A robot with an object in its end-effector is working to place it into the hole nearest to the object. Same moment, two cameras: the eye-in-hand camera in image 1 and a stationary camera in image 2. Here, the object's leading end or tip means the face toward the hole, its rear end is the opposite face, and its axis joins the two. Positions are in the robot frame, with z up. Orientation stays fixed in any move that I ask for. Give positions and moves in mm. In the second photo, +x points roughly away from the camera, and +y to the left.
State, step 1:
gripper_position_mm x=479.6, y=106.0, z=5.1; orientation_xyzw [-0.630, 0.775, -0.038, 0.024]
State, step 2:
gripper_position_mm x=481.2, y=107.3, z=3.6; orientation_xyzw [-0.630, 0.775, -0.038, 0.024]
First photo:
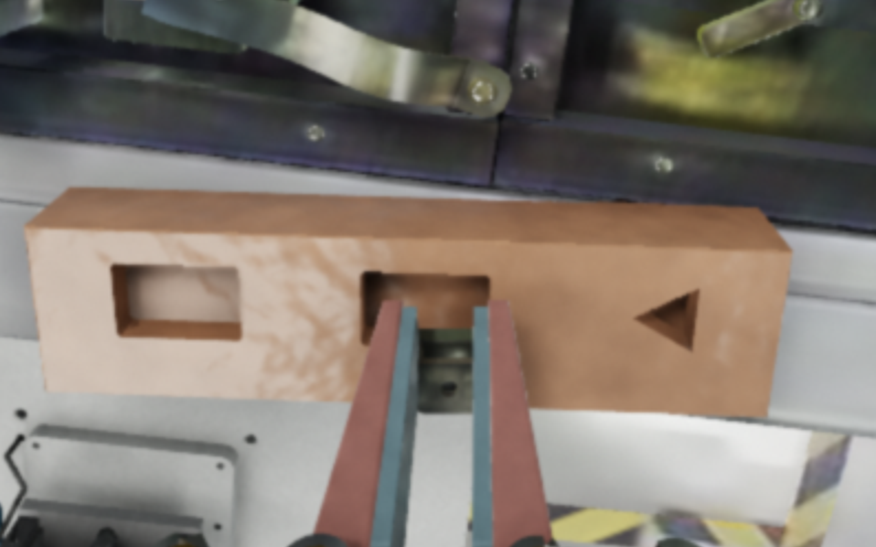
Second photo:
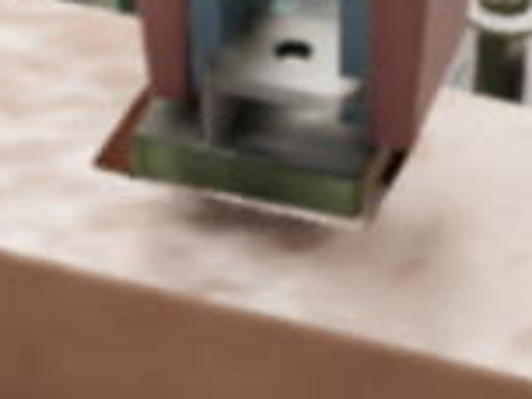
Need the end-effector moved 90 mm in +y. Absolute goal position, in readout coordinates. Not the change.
x=481.2, y=197.3, z=3.6
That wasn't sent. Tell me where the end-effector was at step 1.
x=479.6, y=106.0, z=5.1
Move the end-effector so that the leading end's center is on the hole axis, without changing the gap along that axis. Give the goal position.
x=489.8, y=108.7, z=3.6
